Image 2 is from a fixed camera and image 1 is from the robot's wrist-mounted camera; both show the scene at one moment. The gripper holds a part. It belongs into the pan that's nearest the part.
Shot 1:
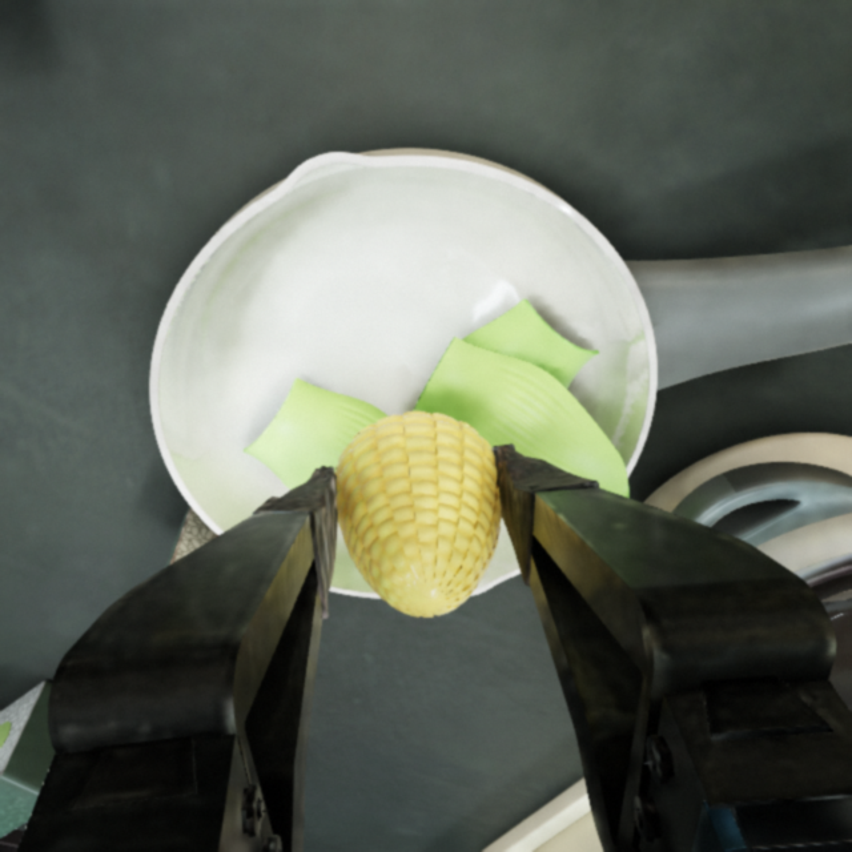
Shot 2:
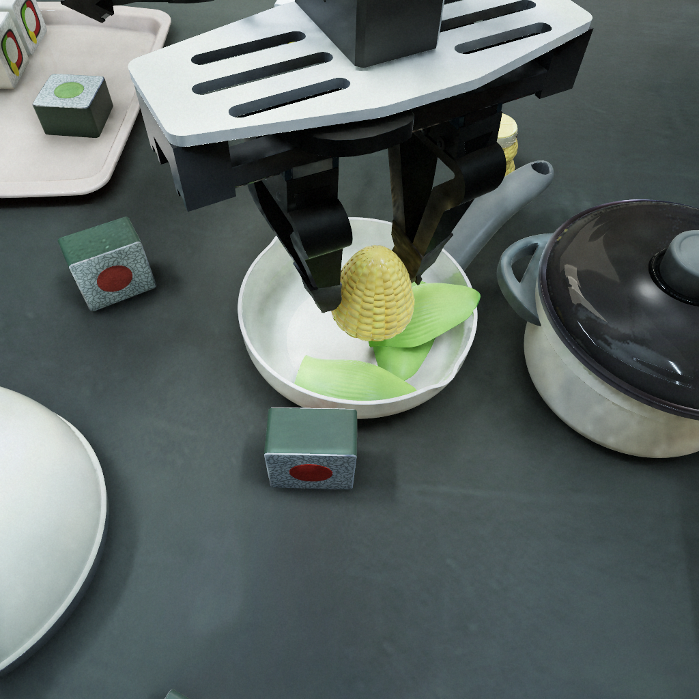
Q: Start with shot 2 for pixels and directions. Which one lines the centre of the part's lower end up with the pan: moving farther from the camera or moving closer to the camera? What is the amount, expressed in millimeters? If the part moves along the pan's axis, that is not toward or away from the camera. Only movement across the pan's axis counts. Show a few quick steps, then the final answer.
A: Shot 2: leading end at [371, 309], pan at [357, 301]
Shot 1: leading end at [417, 478], pan at [408, 422]
Let g be the gap along the axis, d the offset away from shot 2's camera, and s the offset to the right in shot 2
s ≈ 7.2 mm
In shot 2 it looks -3.0 mm out along the axis: 0.63 g + 0.78 d - 0.01 s = -3.0
In shot 1 it looks 13.2 mm out along the axis: 0.53 g - 0.7 d + 0.48 s = 13.2
Solving: g = 6.5 mm, d = -9.0 mm
So: 9.0 mm farther
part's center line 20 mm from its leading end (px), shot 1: [423, 535]
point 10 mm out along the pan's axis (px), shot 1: [411, 446]
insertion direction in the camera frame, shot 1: [-0.07, -0.53, 0.84]
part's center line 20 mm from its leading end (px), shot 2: [374, 281]
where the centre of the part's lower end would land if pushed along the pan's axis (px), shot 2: [370, 317]
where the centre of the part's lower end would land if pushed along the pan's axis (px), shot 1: [415, 462]
